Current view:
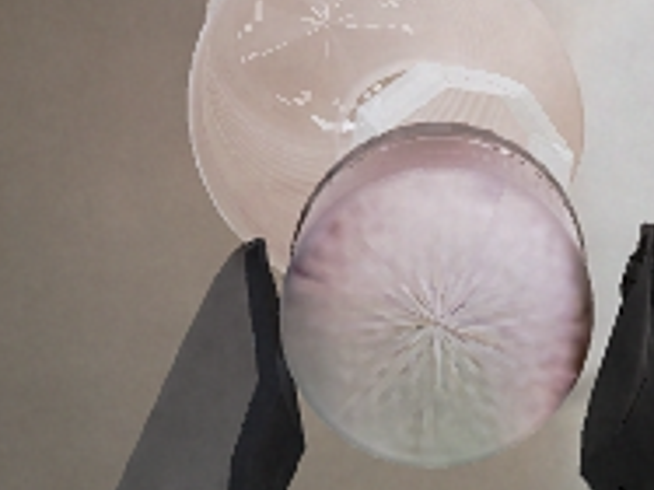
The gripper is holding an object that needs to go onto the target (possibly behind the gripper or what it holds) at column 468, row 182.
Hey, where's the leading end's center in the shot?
(438, 266)
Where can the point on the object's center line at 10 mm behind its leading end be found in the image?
(440, 291)
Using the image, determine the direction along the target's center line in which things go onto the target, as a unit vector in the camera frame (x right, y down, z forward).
[-0.24, -0.09, 0.97]
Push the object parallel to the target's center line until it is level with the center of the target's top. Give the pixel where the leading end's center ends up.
(421, 243)
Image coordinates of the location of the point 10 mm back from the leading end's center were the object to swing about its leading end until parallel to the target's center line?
(456, 289)
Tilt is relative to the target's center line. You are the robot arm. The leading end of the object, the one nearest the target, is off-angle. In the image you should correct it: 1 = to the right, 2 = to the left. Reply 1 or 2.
2
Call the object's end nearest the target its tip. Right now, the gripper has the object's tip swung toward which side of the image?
Right
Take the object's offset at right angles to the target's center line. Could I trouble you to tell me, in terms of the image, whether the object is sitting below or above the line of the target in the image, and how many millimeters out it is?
Below, 7.2 mm
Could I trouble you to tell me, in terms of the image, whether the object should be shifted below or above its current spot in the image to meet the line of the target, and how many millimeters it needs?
Above, 7.2 mm
